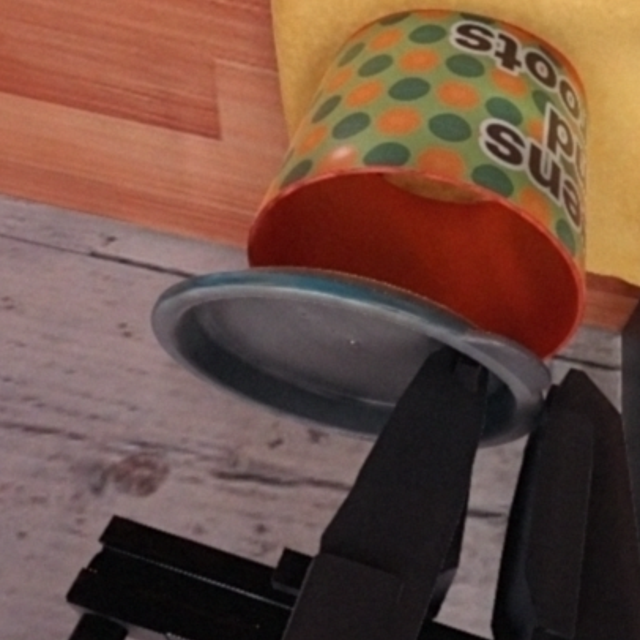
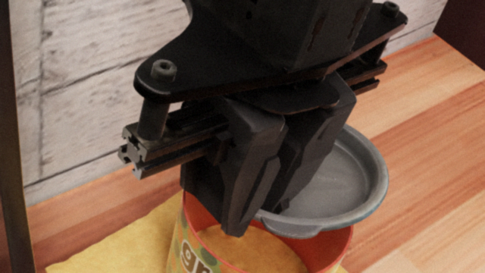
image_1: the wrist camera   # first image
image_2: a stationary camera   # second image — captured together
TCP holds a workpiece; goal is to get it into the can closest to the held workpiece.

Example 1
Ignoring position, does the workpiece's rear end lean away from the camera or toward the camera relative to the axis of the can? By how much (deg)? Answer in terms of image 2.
Away, 6°
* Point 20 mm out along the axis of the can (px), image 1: (388, 390)
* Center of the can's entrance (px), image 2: (269, 205)
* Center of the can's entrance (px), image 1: (412, 291)
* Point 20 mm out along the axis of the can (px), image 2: (282, 169)
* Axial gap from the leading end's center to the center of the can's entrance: 12.9 mm
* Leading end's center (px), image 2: (292, 174)
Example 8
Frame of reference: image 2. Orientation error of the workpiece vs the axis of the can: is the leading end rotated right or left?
Right
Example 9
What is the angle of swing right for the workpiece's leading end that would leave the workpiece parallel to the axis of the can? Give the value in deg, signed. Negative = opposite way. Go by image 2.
-7
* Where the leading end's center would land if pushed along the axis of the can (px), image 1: (374, 283)
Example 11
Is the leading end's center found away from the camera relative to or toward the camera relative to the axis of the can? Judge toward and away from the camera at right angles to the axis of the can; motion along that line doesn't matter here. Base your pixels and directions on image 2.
Away
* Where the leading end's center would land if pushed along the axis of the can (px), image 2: (283, 197)
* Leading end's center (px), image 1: (356, 344)
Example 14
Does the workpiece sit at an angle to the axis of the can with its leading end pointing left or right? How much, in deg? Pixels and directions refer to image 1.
0°
